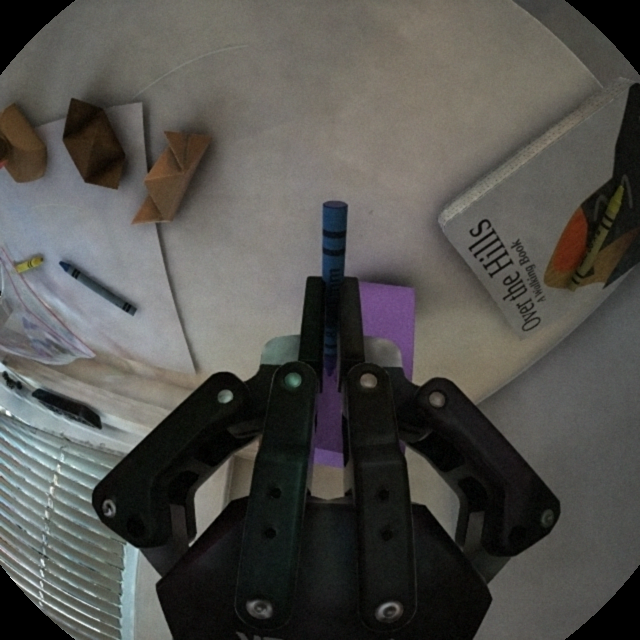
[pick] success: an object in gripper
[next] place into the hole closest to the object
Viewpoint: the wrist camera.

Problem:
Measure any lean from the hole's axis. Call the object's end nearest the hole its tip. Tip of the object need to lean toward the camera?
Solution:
No
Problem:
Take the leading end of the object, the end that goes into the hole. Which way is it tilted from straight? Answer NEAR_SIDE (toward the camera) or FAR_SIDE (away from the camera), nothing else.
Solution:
NEAR_SIDE
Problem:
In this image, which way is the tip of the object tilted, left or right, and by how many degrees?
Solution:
Left, 5 degrees
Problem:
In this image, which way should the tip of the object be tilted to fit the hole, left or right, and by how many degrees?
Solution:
Right, 5 degrees
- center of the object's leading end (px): (329, 375)
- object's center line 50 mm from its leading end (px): (332, 295)
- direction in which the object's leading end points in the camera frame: [0.00, 0.75, 0.67]
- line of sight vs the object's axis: 37°
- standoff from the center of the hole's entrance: 0.3 cm
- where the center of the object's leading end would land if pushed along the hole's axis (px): (329, 377)
